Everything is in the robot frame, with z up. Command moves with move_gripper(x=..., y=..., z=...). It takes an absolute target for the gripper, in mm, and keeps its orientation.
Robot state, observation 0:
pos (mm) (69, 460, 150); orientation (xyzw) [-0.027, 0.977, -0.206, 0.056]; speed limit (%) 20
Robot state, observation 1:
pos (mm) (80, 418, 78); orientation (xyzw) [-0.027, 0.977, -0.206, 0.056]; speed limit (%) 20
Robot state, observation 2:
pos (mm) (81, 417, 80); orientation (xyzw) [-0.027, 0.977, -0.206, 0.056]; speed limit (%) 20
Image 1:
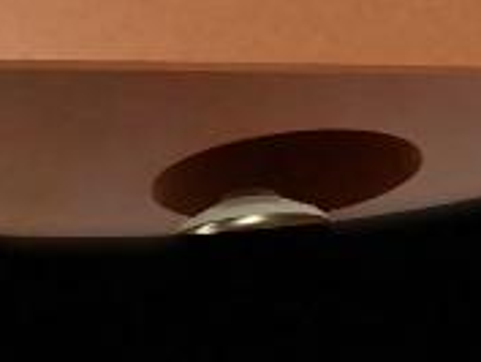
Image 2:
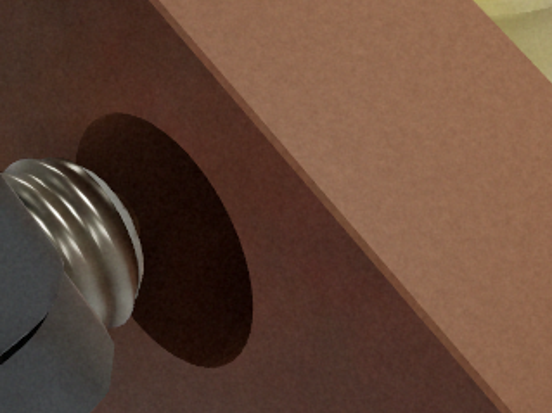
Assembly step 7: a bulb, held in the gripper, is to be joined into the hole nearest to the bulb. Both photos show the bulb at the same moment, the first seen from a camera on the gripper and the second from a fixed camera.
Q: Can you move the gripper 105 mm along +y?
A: move_gripper(x=81, y=522, z=80)
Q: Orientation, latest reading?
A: [-0.027, 0.977, -0.206, 0.056]
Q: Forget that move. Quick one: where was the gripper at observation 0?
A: (69, 460, 150)
